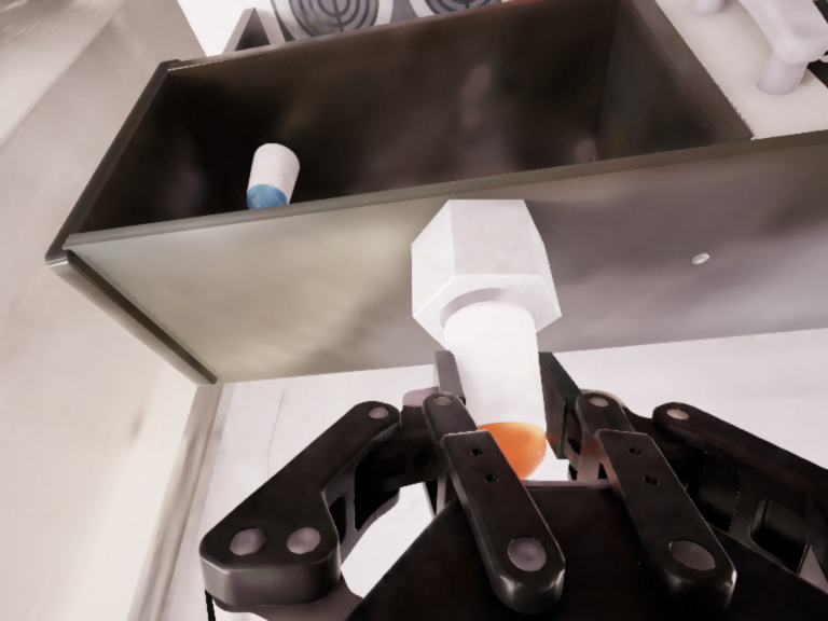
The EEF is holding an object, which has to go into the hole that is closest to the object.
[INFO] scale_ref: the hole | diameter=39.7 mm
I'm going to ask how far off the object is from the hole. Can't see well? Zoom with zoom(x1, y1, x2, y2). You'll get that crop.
zoom(310, 230, 580, 500)
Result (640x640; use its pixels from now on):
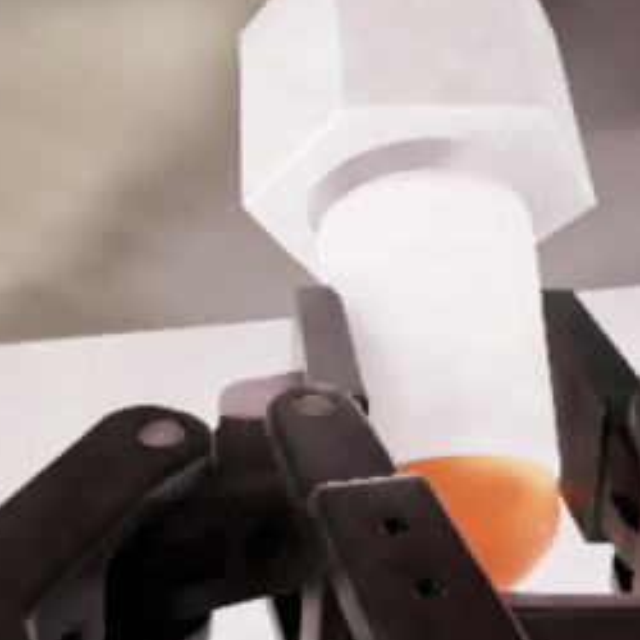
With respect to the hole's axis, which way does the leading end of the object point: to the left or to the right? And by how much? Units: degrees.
0 degrees
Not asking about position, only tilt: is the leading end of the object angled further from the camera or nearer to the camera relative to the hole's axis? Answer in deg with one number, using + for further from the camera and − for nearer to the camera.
-1
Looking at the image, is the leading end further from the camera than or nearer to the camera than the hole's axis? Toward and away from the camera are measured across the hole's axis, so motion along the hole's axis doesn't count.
Nearer
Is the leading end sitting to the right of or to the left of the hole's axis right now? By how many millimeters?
0.1 mm left
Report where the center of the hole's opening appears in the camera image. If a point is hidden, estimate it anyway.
(420, 207)
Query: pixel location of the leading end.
(421, 220)
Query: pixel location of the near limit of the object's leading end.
(413, 163)
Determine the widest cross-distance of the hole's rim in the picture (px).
230
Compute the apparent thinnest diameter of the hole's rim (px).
125
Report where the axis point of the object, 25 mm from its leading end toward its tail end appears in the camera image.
(438, 357)
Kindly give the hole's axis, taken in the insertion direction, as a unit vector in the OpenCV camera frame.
[-0.01, -0.82, 0.58]
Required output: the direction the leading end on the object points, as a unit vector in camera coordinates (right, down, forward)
[-0.01, -0.83, 0.56]
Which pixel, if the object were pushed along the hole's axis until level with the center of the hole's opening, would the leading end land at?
(416, 184)
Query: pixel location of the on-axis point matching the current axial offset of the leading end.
(424, 242)
